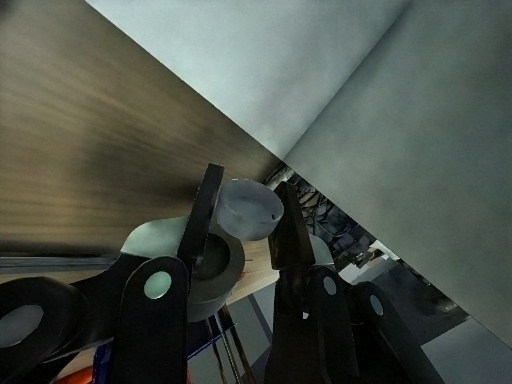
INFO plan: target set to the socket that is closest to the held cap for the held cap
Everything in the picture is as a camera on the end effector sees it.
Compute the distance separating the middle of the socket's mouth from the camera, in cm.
9.5 cm

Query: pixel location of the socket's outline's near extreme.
(193, 279)

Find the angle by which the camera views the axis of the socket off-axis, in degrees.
31

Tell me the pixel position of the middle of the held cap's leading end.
(245, 216)

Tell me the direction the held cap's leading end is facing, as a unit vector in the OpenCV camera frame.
[-0.33, 0.77, 0.54]

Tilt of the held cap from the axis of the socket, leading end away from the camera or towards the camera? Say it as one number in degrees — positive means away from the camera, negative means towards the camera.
0

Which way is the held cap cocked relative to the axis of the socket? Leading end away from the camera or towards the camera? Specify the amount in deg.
0°

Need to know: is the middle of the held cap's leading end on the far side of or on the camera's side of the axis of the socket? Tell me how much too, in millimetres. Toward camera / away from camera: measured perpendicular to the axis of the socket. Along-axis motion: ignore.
2.0 mm to the far side

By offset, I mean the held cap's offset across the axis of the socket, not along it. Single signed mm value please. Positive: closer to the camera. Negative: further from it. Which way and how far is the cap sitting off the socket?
-2.0

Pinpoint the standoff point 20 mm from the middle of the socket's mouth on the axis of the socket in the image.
(211, 230)

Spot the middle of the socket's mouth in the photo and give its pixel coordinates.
(205, 253)

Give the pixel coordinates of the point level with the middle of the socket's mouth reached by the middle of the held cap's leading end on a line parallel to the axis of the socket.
(228, 256)

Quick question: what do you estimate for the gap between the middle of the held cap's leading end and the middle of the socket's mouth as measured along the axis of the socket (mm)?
34.2

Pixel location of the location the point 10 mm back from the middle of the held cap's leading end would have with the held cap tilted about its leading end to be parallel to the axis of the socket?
(252, 200)

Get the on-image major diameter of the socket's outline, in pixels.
54

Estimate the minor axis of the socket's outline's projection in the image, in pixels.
48

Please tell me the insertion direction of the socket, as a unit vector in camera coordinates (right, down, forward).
[-0.33, 0.77, 0.54]
